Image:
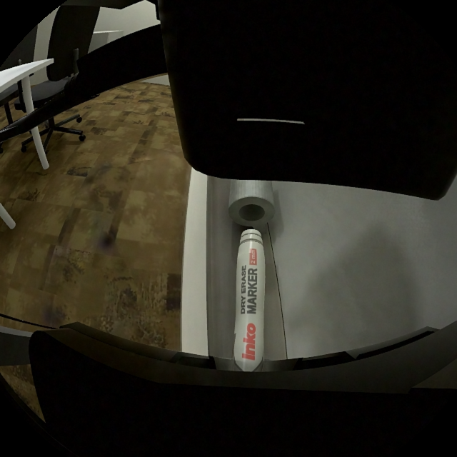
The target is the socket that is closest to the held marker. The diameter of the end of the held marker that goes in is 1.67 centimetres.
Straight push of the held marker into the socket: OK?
Not yet. Swing the held marker's back end 4.1 degrees farther from the camera, pivoting on its leading end. Then guide it straight in.
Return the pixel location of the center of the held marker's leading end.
(251, 235)
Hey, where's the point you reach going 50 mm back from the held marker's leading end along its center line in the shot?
(250, 309)
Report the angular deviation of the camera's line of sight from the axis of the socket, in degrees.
50.3 degrees
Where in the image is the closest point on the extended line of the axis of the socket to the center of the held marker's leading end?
(251, 235)
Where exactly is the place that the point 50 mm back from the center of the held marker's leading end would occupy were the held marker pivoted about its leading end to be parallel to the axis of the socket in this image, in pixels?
(250, 311)
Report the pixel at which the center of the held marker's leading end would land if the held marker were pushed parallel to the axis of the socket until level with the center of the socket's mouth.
(251, 212)
